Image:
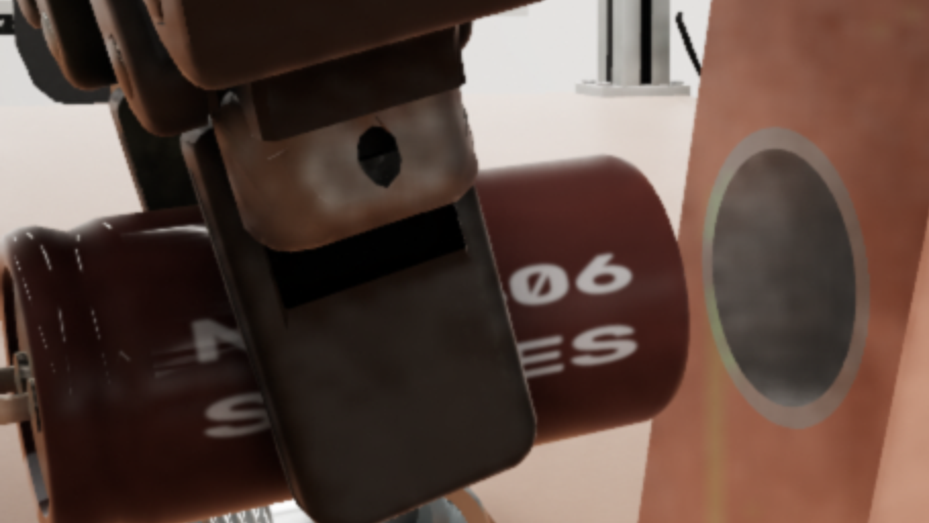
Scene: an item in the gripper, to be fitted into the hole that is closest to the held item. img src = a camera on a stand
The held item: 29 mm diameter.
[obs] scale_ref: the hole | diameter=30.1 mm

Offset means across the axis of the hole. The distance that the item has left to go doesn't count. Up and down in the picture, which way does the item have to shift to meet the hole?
Down

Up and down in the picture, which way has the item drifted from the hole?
Up

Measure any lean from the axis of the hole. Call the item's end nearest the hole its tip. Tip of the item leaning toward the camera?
Yes

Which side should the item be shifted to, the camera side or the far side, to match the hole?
The far side, 2.9 mm.

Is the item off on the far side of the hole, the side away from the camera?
No

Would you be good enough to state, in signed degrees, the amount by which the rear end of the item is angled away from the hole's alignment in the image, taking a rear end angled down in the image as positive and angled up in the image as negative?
+3.7°
